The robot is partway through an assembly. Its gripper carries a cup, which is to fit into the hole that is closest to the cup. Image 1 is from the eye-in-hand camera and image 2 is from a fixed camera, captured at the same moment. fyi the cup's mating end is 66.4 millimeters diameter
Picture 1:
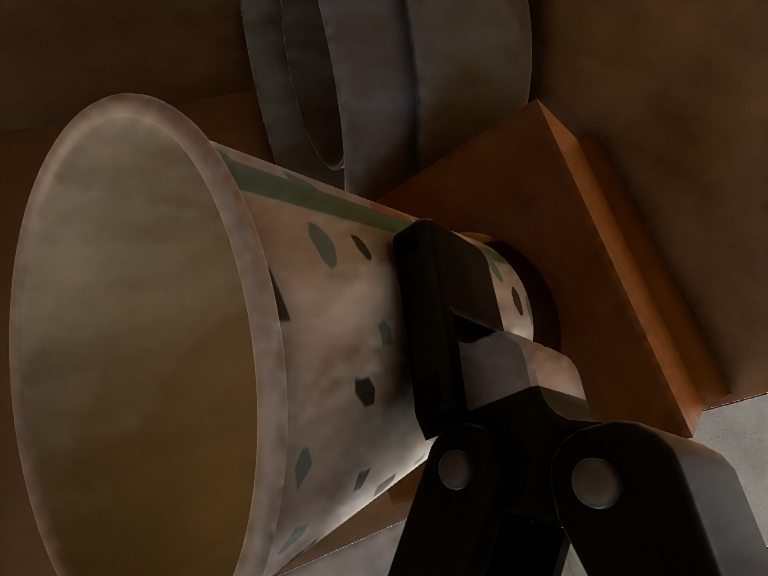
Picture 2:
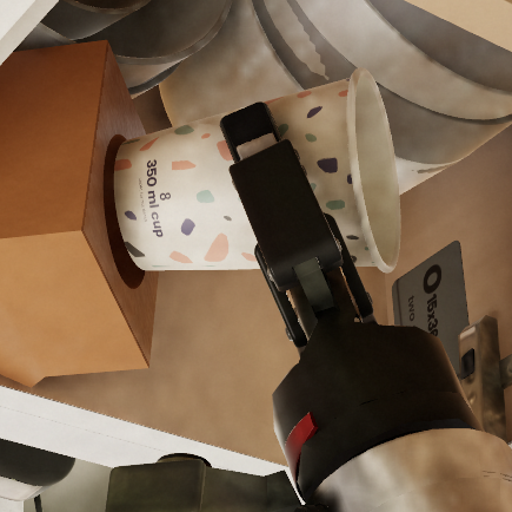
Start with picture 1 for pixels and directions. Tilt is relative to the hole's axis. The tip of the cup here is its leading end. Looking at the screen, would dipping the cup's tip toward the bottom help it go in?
Yes
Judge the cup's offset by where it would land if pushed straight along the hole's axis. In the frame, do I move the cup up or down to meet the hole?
down
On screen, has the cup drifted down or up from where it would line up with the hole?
Up
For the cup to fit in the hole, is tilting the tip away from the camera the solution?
Yes
